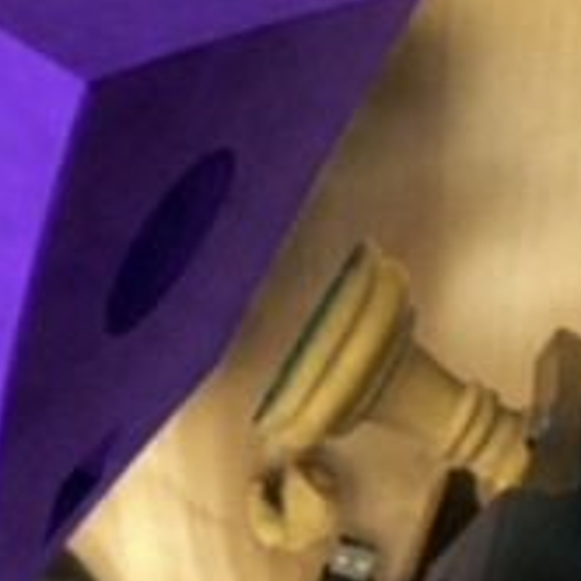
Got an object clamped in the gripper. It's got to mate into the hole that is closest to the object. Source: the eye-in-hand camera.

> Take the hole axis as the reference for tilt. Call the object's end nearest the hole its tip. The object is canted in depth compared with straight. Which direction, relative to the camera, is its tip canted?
Toward the camera

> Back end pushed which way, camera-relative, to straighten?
Toward the camera.

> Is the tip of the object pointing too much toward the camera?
Yes

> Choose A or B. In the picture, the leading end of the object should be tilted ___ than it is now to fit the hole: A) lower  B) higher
B

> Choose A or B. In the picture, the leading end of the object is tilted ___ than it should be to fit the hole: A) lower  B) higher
A

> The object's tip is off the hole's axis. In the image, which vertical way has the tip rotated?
Down
